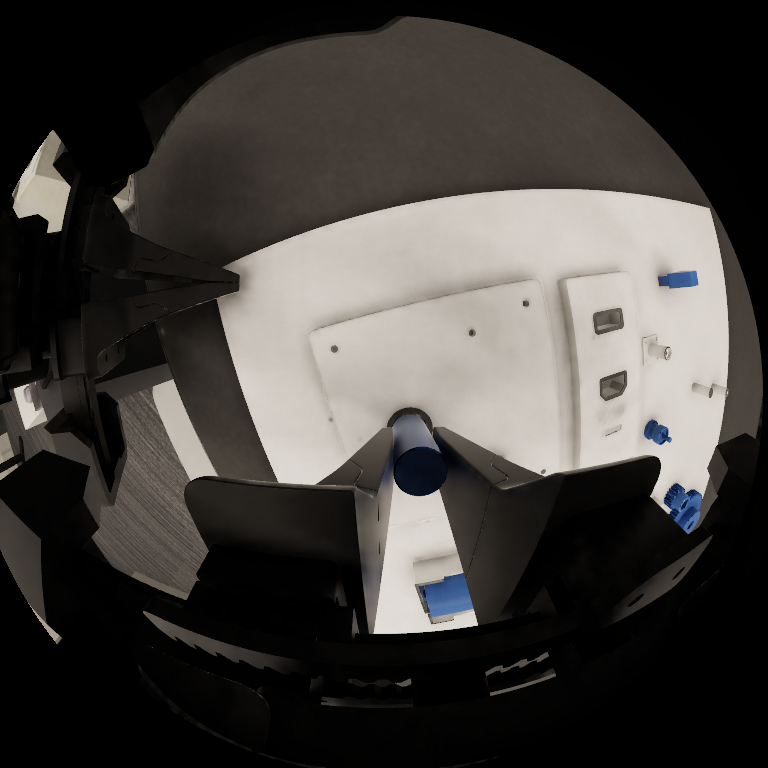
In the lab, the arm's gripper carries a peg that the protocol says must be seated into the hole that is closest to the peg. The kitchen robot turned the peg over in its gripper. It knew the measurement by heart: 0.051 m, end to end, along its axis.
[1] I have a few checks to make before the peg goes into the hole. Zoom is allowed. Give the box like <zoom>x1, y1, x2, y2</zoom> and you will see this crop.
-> <zoom>340, 380, 500, 540</zoom>
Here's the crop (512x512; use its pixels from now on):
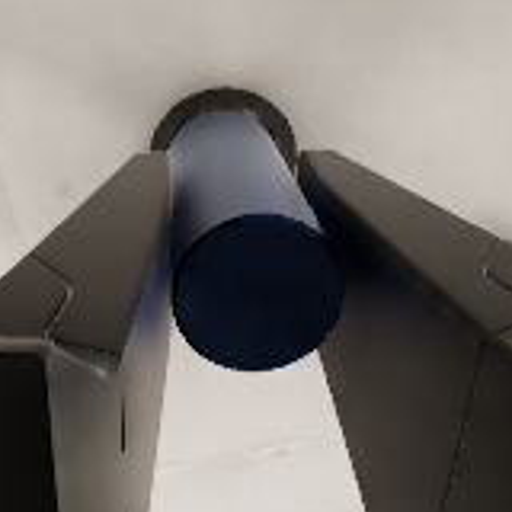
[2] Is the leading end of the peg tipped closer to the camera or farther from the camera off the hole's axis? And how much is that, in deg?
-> 8° farther
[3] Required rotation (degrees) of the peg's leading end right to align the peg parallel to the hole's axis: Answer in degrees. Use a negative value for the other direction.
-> 2
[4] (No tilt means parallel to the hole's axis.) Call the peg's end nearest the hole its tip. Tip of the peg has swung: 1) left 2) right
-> 1
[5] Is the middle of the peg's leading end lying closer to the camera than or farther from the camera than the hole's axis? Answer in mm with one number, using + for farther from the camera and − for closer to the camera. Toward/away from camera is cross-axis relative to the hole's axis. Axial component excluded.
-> -0.1
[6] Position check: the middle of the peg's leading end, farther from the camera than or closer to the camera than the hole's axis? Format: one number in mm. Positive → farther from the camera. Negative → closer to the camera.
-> -0.1
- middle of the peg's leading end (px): [221, 164]
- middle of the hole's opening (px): [223, 158]
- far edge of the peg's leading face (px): [229, 216]
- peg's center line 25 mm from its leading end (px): [238, 218]
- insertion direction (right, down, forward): [0.03, -0.23, 0.97]
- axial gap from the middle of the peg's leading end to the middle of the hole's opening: 2.2 mm
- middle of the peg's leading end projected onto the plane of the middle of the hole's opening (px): [220, 158]
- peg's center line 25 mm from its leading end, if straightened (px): [232, 244]
